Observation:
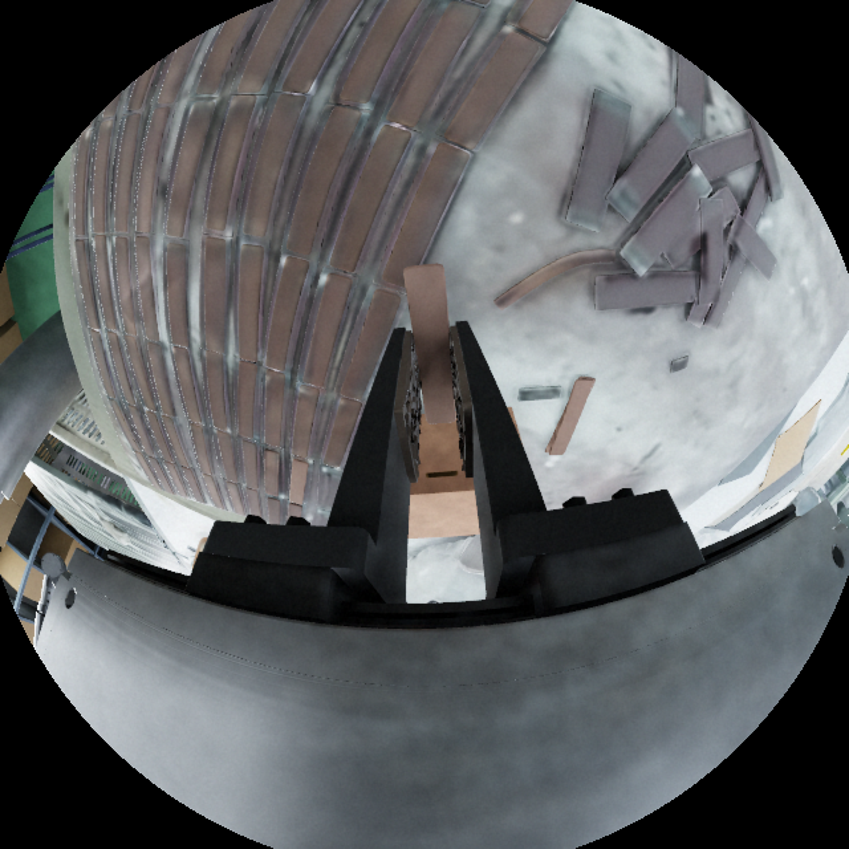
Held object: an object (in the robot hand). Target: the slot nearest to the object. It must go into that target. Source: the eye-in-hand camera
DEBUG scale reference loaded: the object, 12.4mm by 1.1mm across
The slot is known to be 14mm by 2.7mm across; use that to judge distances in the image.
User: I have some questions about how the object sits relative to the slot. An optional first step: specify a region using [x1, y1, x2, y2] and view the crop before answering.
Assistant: [350, 320, 560, 530]
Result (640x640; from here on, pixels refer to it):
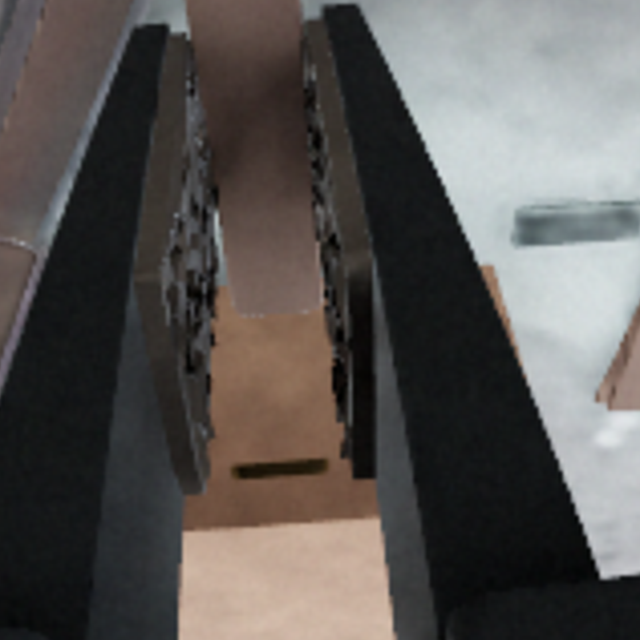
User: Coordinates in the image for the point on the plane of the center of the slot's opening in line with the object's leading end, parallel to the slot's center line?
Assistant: (292, 448)
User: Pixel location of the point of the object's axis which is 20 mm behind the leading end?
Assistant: (265, 198)
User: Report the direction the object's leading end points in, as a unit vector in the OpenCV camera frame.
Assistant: [0.11, 0.71, 0.69]
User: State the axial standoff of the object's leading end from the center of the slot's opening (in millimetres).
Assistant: 30.3
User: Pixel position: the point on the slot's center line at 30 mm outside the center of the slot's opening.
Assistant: (263, 338)
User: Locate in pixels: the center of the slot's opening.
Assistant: (279, 469)
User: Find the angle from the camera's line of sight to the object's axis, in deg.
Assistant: 46
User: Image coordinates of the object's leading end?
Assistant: (278, 314)
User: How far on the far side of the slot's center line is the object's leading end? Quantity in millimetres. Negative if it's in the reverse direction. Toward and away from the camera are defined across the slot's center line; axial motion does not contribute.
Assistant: 3.7
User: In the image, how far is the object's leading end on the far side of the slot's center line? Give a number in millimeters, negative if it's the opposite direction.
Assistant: 3.7
